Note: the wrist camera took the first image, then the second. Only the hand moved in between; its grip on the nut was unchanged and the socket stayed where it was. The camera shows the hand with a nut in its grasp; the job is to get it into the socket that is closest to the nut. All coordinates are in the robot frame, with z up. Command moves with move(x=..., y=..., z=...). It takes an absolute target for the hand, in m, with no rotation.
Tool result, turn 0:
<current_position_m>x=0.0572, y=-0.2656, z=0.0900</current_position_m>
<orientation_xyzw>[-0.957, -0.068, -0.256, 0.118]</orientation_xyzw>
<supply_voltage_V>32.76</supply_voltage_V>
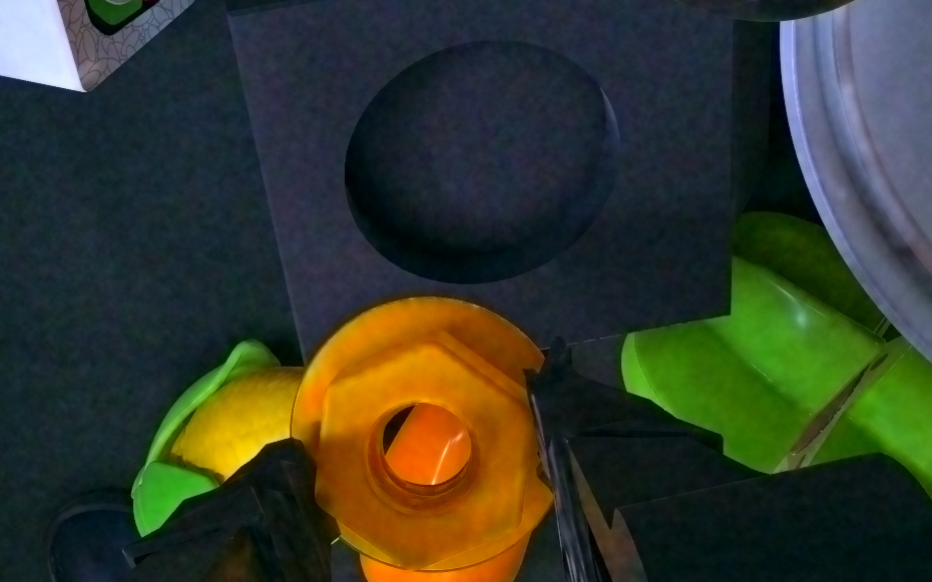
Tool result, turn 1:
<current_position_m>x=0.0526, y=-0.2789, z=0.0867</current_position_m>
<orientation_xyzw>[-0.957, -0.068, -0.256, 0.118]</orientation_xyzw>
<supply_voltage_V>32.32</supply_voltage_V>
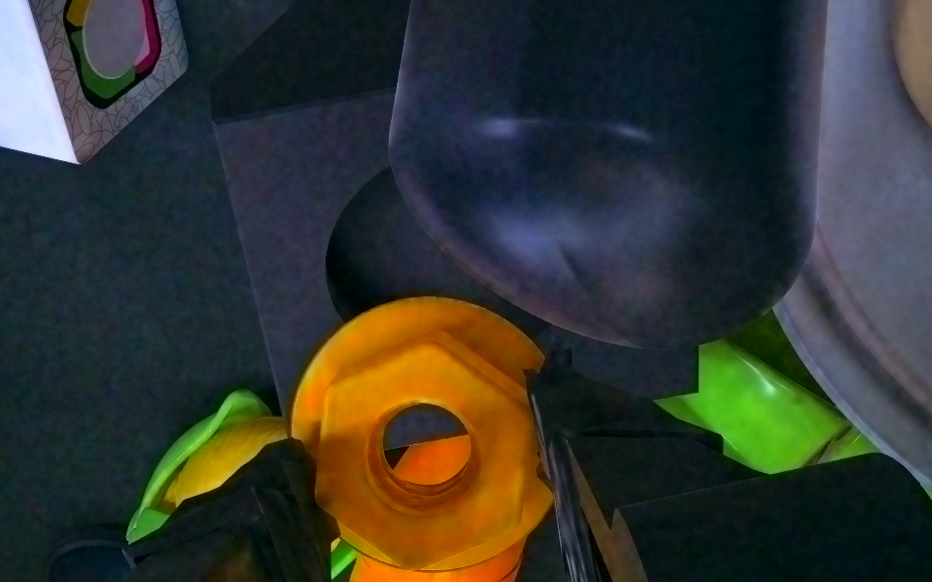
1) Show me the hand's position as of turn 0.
x=0.0572, y=-0.2656, z=0.0900

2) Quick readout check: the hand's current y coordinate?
-0.2789 m

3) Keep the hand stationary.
move(x=0.0526, y=-0.2789, z=0.0867)
